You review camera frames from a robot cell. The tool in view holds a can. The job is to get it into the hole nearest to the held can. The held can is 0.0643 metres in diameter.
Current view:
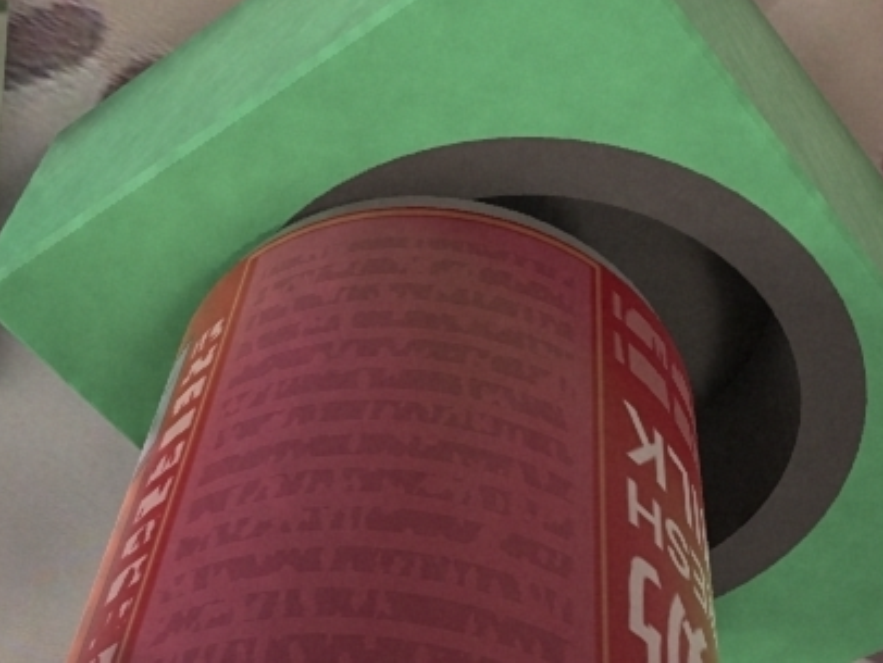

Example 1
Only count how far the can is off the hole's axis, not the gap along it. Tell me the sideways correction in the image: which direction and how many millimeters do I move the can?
Right, 12.7 mm
